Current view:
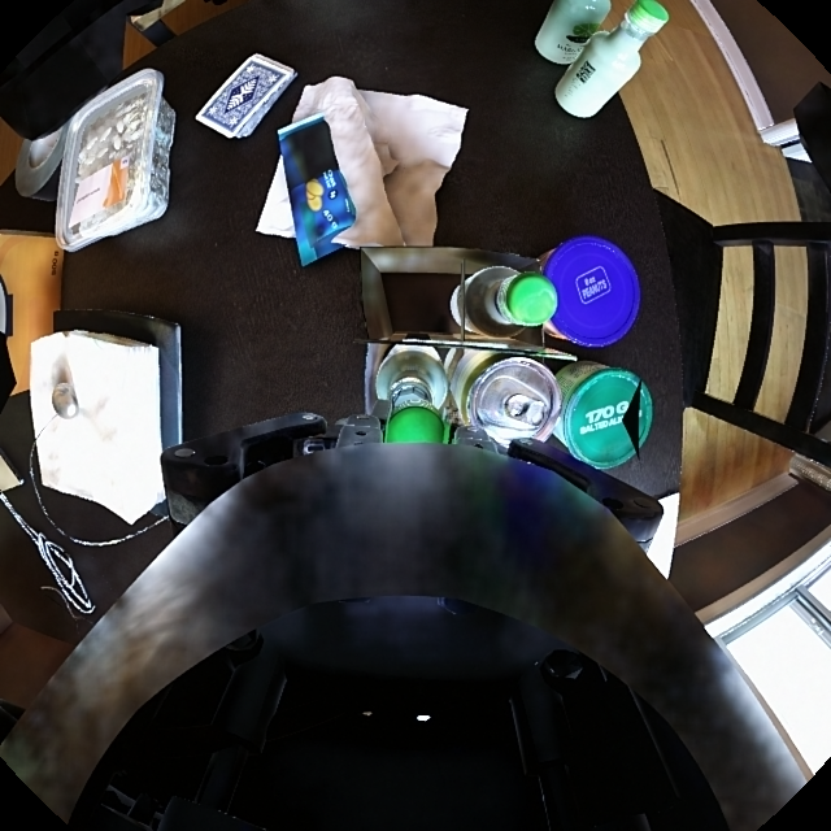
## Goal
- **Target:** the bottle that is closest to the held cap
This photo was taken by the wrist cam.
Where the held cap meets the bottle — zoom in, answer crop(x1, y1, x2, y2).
crop(360, 350, 490, 480)
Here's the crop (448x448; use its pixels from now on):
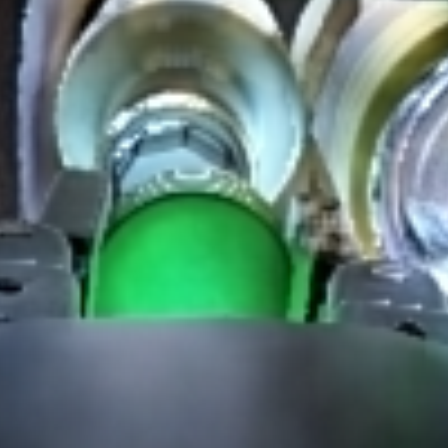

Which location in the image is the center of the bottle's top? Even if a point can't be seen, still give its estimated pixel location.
(174, 209)

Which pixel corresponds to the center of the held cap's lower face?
(192, 258)

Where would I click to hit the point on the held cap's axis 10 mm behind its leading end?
(192, 276)

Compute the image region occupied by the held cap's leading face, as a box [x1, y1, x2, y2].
[97, 164, 286, 348]

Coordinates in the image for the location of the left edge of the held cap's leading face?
(97, 253)

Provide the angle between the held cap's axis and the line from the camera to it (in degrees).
14

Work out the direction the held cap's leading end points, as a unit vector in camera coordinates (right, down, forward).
[0.00, -0.21, 0.98]

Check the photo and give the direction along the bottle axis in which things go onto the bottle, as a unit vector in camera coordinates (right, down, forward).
[0.01, -0.27, 0.96]

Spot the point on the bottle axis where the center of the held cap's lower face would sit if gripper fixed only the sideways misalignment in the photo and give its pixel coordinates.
(173, 221)

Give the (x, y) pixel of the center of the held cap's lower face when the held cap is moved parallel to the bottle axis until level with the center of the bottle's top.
(192, 245)

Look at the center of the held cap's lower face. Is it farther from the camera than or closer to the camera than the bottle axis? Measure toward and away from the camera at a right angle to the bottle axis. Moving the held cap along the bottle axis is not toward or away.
farther

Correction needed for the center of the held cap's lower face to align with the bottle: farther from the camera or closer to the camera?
closer

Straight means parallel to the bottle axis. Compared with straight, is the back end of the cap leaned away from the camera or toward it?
Toward the camera

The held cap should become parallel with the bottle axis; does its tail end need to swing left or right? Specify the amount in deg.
0 degrees
